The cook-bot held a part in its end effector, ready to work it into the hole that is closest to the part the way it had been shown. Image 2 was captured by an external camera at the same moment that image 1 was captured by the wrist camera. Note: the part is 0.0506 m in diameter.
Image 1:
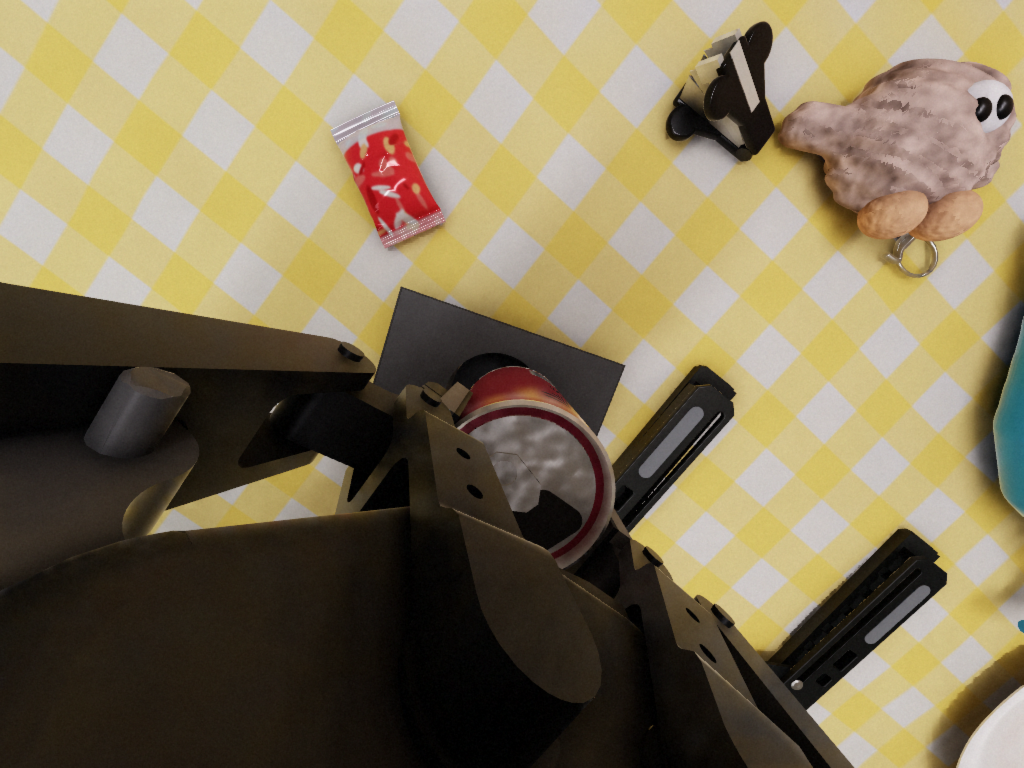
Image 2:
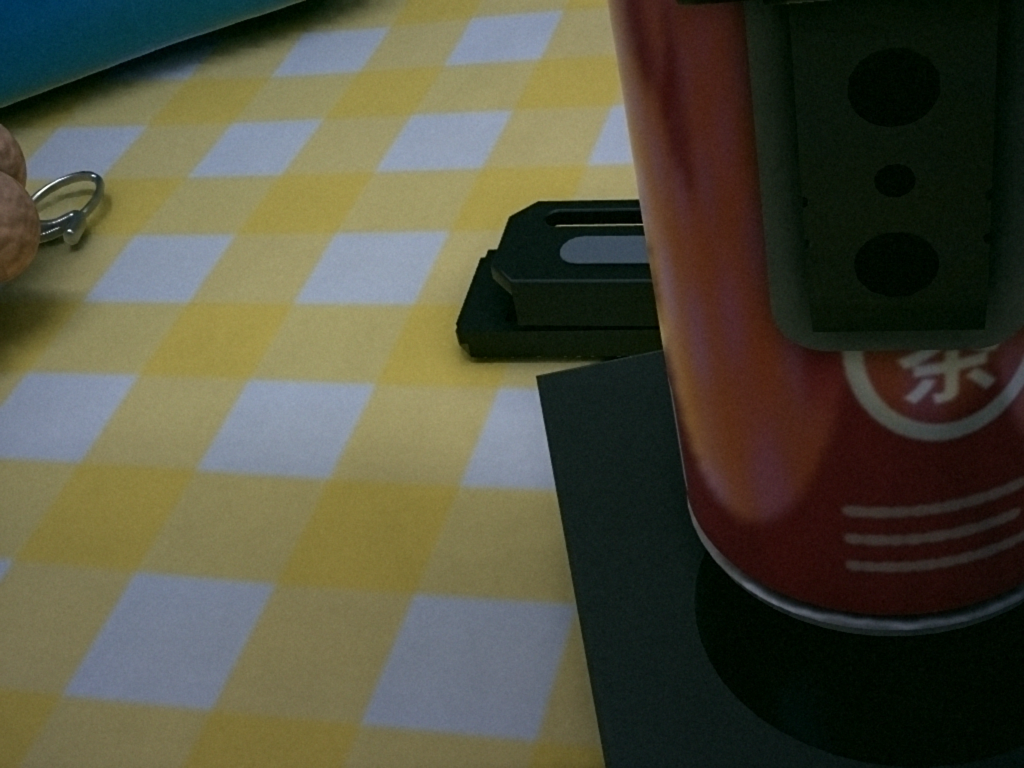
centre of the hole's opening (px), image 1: (493, 402)
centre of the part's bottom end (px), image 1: (513, 416)
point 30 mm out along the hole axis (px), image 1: (491, 417)
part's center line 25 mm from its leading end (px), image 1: (514, 430)
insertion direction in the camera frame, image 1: [-0.02, -0.16, 0.99]
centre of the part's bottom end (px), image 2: (884, 485)
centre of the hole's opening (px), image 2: (898, 592)
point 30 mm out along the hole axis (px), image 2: (896, 416)
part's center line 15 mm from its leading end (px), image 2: (881, 399)
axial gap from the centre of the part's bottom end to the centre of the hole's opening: 7.8 mm
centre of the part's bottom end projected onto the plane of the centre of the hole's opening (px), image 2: (885, 527)
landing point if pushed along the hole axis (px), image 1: (512, 412)
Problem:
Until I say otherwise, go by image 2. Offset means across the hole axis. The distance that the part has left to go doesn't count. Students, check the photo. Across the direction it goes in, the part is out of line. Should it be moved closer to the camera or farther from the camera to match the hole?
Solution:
Closer
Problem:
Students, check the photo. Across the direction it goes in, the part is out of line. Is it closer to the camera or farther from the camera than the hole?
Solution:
Farther
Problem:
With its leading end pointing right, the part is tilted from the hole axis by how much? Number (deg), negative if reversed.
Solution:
+1
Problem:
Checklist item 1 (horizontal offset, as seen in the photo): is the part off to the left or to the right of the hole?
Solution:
Left
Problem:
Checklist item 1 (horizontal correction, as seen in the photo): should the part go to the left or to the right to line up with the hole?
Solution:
Right
